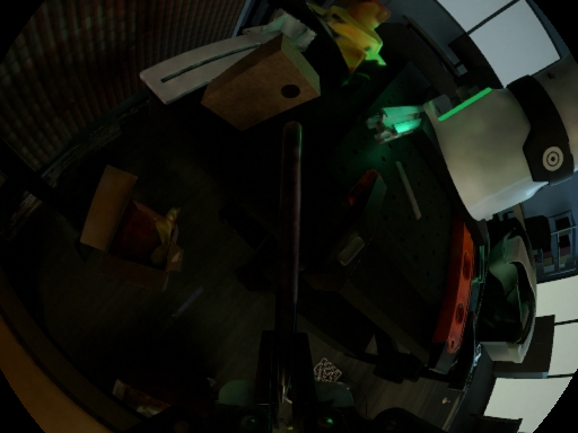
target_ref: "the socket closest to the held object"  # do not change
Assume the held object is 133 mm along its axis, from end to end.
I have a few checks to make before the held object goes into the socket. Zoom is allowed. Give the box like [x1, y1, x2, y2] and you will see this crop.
[230, 80, 360, 210]
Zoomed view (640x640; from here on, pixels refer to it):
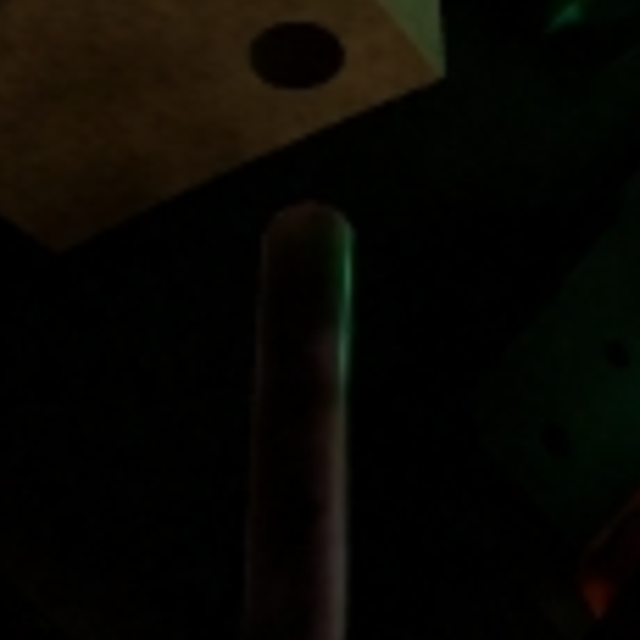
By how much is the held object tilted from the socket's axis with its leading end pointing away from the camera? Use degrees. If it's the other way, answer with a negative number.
-6
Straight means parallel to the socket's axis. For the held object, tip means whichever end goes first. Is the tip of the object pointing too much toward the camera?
Yes
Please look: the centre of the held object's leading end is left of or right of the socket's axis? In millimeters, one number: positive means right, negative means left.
2.3
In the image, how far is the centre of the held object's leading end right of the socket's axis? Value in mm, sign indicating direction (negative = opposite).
2.3
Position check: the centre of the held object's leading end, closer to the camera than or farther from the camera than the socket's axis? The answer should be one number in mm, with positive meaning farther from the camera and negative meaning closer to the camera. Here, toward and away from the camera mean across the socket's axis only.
3.1
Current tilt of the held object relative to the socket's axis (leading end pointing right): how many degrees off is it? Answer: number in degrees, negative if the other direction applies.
-1
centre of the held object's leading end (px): [309, 221]
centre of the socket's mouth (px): [296, 56]
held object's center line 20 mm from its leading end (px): [303, 398]
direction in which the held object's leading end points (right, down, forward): [0.04, -0.98, 0.19]
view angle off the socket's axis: 41°
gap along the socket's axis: 22.0 mm
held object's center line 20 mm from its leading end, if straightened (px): [302, 387]
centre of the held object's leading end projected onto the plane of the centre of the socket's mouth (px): [316, 78]
